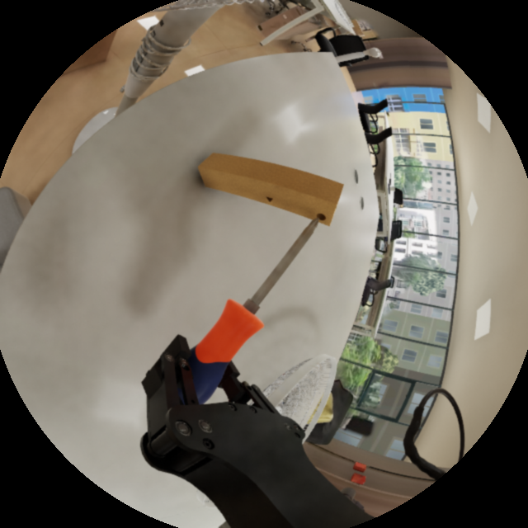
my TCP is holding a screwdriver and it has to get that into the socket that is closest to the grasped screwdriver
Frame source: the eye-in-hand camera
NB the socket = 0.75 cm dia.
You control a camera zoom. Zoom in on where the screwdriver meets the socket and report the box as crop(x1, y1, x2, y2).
crop(260, 160, 360, 260)
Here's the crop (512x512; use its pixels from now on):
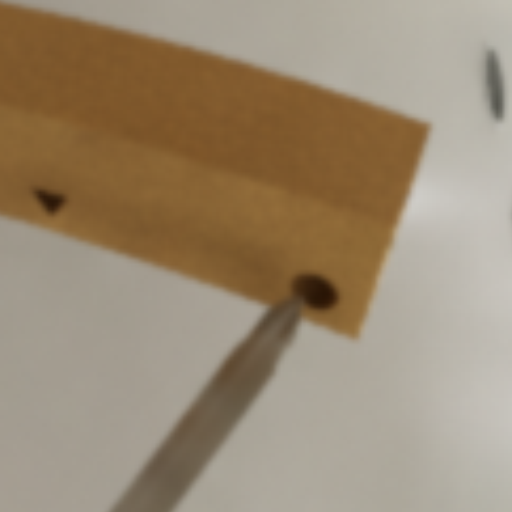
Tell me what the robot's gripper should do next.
Swing the screwdriver's back end 11° to the right and 8° toward the viewer, pivoting on its leading end. Move the screwdriver 1.6 mm to the right and 2.0 mm away from the viewer. Then push it straight in.
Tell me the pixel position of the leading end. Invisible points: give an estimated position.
(299, 298)
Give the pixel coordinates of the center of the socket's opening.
(314, 292)
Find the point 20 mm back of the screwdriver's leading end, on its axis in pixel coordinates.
(225, 399)
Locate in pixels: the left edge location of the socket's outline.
(291, 281)
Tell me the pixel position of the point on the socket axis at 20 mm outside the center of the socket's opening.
(270, 393)
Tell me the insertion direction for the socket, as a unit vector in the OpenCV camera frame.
[0.45, -0.82, 0.35]
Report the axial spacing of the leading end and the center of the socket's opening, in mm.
4.1
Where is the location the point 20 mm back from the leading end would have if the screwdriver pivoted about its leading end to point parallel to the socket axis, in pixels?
(253, 403)
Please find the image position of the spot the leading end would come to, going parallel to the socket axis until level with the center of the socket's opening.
(308, 279)
